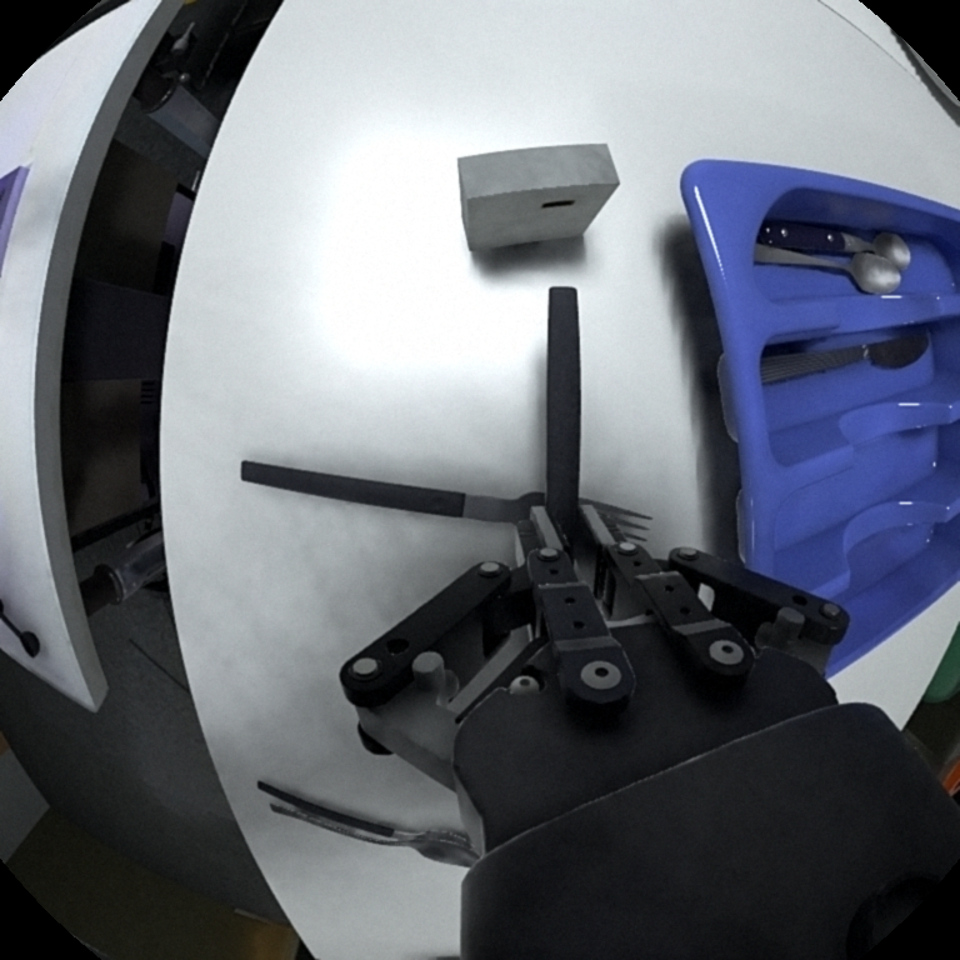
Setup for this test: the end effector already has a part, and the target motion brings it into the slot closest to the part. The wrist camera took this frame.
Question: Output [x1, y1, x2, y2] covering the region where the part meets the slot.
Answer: [390, 120, 690, 420]
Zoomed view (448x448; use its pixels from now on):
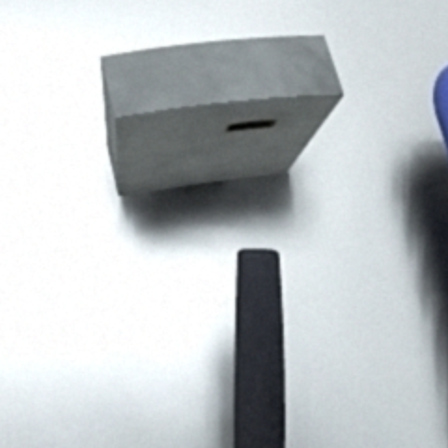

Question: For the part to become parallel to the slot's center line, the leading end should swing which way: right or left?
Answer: Left

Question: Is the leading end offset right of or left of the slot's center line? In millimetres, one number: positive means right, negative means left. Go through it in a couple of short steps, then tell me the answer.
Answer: Leading end at [258, 248], slot at [251, 125]
Gap along the axis ≈ 32.8 mm
Pushed straight in, it lands at [225, 122]
Its miss has a component of 23.8 px left
Scale that way ≈ 4.16 px/mm
Offset = 23.8 / 4.16 = 5.7 mm
Final answer: -5.7

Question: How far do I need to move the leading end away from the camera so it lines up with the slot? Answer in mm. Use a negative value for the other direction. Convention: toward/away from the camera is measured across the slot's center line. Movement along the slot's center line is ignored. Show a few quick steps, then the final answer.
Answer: Leading end at [258, 248], slot at [251, 125]
Gap along the axis ≈ 32.8 mm
Pushed straight in, it lands at [225, 122]
Its miss has a component of 8.2 px closer to the camera
Scale that way ≈ 1.55 px/mm
Offset = 8.2 / 1.55 = 5.3 mm
Final answer: +5.3

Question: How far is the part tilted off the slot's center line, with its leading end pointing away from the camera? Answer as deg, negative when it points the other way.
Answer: -7
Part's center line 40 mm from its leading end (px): [259, 418]
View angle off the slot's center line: 68°
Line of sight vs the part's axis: 86°
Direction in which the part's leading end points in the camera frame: [-0.04, -0.93, -0.38]
